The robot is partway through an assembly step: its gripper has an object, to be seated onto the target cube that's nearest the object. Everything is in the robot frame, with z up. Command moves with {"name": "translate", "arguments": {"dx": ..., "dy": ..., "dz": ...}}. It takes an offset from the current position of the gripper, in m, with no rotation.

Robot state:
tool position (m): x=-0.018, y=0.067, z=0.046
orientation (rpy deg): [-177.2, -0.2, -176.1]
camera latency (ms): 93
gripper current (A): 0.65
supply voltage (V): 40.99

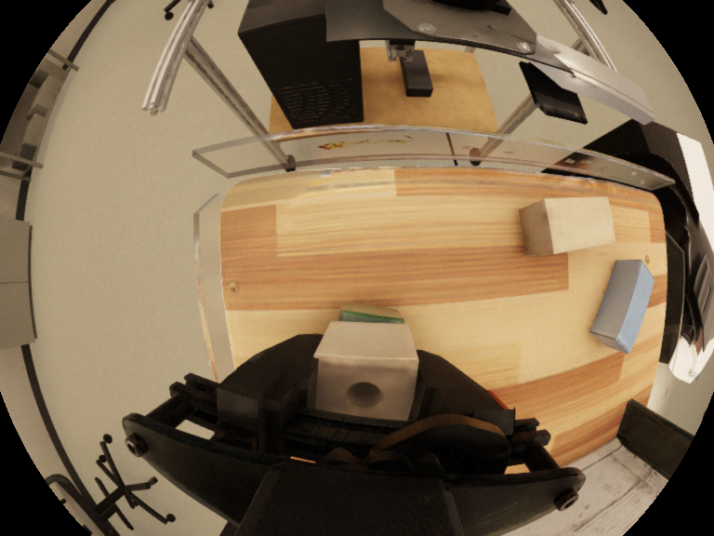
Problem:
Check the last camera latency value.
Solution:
93 ms
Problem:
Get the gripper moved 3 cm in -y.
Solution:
{"name": "translate", "arguments": {"dx": 0.000, "dy": -0.030, "dz": 0.000}}
